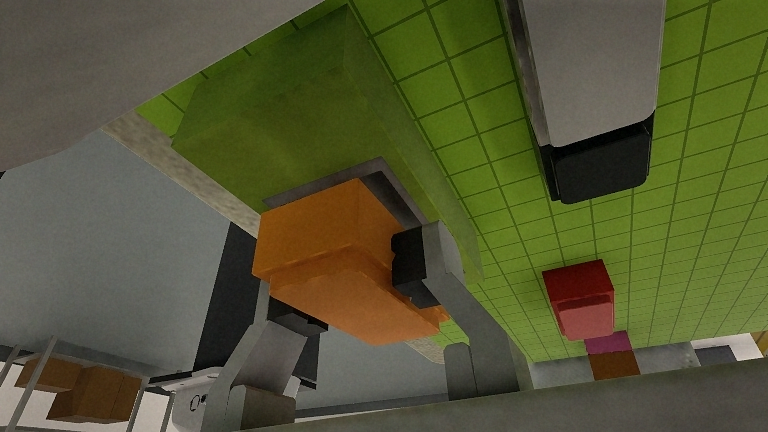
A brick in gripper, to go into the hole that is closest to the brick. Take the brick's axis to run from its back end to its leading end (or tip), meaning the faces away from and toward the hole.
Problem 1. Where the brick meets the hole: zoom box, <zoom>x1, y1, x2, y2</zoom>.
<zoom>110, 40, 480, 410</zoom>
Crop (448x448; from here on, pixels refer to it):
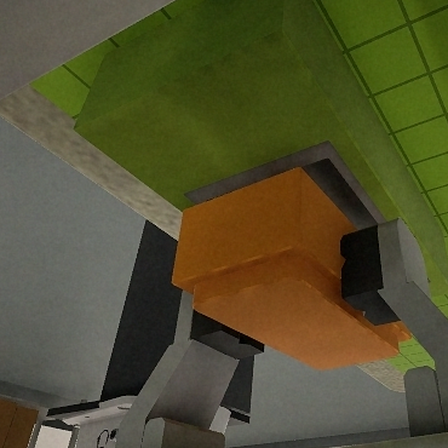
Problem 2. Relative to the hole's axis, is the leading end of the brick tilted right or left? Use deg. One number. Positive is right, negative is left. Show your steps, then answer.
Leading end at (309, 249)
20 mm back along its center line: (310, 319)
If it were straight, that would be at (308, 319)
The difference has a component of 1.9 px right
At about 4.04 px/mm, that's 1.9 / 4.04 = 0.5 mm
Its back end leans asin(0.5 / 20) = 1° that way, so its leading end points left
Final answer: -1
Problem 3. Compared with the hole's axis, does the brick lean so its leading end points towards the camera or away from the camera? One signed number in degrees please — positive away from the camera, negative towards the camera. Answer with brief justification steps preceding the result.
If it were straight, the brick would be seen about 59° from end-on
It's seen about 60° from end-on
Its back end leans 60 - 59 = 1° away from the camera, so its leading end points towards the camera
Final answer: -1
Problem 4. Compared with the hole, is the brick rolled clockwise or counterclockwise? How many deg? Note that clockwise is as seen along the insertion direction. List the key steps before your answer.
Across its leading end, its midline runs from (260, 264) to (362, 233)
Matched to the hole, that would run from (260, 263) to (362, 234)
So it's rolled about 1° counterclockwise
Final answer: Counterclockwise, 1°
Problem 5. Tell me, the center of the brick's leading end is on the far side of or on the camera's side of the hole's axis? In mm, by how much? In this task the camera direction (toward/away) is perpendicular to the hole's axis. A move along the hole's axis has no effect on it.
Camera's side, 10.0 mm
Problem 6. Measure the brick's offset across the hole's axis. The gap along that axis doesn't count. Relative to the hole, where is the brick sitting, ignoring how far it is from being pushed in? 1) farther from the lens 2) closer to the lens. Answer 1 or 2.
2
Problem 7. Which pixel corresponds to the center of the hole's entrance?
(325, 245)
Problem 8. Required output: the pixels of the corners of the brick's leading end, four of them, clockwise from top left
(182, 209), (300, 165), (403, 279), (314, 302)
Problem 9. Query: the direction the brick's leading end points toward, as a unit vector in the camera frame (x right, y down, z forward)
[-0.04, -0.83, 0.56]
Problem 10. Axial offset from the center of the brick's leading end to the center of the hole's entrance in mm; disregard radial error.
7.6 mm
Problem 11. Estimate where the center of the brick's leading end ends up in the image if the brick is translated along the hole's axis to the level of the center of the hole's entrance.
(309, 226)
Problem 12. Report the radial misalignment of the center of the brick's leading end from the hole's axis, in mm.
11.1 mm
